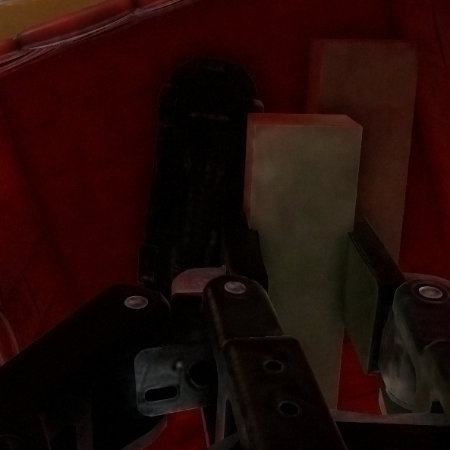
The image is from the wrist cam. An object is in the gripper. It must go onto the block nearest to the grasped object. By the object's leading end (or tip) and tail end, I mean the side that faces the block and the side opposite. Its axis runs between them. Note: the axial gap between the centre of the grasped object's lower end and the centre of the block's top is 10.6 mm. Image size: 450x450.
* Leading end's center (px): [287, 258]
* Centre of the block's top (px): [360, 183]
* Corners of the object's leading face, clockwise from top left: [247, 112], [346, 114], [322, 389], [234, 386]
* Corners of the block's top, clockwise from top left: [321, 40], [423, 41], [394, 313], [303, 312]
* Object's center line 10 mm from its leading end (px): [293, 273]
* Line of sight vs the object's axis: 24°
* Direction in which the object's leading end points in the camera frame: [0.02, -0.25, 0.97]
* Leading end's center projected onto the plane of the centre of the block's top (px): [280, 243]
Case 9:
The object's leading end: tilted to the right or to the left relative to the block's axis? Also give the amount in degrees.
1° right
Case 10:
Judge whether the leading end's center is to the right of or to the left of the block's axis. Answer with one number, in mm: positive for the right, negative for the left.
-21
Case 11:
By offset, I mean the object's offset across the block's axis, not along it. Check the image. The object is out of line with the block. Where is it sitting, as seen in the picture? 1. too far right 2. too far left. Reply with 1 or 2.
2
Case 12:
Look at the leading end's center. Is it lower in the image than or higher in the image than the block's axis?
Lower
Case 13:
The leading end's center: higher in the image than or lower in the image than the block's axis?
Lower
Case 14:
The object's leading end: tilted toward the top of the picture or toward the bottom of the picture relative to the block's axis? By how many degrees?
0°
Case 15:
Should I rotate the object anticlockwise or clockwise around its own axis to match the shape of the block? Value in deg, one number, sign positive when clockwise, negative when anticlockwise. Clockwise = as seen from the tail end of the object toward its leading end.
0
